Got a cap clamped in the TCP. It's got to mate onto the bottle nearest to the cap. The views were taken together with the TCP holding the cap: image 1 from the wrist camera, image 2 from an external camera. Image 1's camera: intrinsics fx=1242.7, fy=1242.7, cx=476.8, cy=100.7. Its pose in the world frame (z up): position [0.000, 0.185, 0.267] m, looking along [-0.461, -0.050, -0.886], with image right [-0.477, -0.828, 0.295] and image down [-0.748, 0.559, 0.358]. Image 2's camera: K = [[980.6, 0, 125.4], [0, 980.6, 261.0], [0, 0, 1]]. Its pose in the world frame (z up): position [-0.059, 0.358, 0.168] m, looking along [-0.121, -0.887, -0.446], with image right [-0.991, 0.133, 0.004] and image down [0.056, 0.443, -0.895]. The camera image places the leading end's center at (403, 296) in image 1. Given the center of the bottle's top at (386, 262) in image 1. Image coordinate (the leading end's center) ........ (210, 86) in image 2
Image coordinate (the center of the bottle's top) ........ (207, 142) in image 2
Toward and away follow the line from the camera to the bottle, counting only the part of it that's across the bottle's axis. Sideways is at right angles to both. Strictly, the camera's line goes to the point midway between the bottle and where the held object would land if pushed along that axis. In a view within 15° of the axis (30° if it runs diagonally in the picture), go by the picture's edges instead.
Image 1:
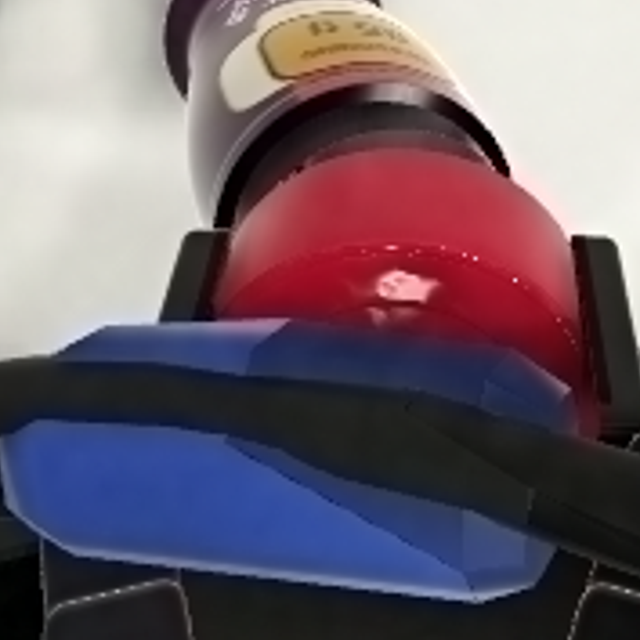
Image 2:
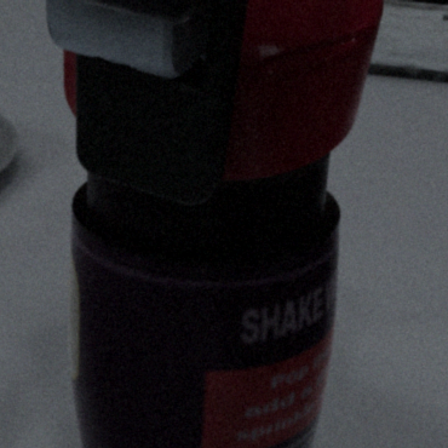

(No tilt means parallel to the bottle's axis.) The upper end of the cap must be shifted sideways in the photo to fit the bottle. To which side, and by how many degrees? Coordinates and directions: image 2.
Left, 3°

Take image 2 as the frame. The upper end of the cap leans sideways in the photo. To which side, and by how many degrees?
Right, 3°

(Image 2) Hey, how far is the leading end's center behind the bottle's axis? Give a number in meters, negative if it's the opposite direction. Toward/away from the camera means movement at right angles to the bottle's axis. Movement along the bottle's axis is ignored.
0.000

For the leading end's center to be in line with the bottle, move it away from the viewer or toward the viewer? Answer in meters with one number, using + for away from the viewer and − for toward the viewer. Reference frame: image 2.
0.000

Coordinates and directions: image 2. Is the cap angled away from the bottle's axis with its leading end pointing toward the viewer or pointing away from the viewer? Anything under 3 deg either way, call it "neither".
away

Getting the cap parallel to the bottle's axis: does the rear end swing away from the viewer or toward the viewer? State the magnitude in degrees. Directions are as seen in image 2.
18 deg away
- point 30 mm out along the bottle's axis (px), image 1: (441, 375)
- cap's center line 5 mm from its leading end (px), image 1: (401, 320)
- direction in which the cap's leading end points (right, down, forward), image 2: [-0.03, 0.70, 0.71]
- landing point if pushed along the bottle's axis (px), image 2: (208, 142)
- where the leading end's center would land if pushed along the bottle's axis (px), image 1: (386, 262)
